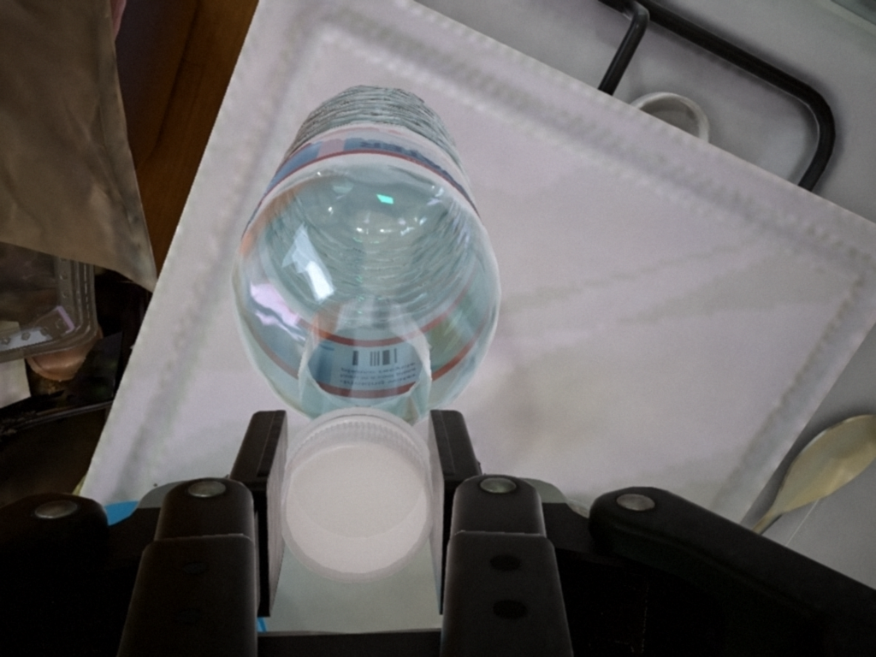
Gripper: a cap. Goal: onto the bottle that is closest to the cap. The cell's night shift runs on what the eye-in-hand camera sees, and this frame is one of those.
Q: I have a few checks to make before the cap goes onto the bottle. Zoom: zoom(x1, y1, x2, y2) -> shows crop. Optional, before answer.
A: zoom(140, 257, 540, 657)
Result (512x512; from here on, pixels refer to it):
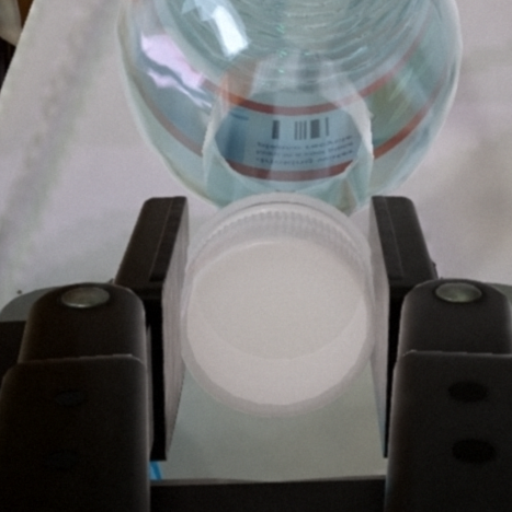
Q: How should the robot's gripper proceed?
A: Tilt the cap's tail end 7° to the far side, pivoting on its leading end. Shift the cap 1 mm right and 16 mm to the near side. Then slide it straight on.
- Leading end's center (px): (279, 284)
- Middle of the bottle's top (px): (287, 168)
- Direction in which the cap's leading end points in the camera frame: [-0.07, -0.25, 0.97]
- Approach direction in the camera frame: [-0.06, -0.37, 0.93]
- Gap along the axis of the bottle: 5 mm
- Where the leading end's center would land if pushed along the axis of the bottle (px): (280, 265)
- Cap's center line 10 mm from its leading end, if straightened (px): (277, 322)
